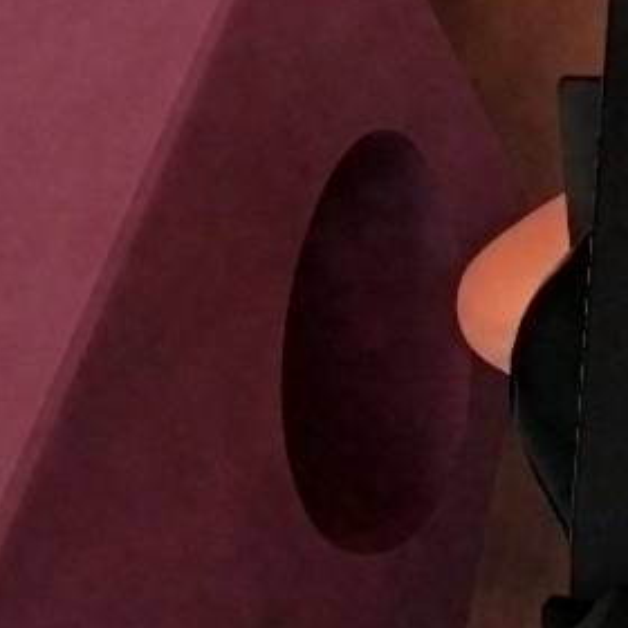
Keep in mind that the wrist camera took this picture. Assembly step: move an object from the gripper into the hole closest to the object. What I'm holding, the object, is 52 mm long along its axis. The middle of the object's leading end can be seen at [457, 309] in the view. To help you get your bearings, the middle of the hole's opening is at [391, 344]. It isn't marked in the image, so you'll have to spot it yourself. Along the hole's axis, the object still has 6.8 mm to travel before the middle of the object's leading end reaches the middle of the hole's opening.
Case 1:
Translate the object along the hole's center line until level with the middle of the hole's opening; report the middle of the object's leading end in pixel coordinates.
[382, 310]
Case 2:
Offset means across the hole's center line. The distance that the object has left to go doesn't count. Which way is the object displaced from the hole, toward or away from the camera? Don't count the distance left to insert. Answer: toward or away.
toward
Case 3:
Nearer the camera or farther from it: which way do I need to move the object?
Farther from it.
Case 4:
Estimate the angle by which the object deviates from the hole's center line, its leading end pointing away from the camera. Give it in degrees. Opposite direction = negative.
-15
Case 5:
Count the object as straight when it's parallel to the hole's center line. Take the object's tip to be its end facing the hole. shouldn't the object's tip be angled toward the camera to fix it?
no
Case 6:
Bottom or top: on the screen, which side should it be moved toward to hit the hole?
bottom
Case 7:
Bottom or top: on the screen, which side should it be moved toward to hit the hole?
bottom
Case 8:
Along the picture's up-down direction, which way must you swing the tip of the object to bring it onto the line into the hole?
Upward
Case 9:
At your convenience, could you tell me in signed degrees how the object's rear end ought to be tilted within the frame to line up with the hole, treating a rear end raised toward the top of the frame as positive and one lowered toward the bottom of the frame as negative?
-5°
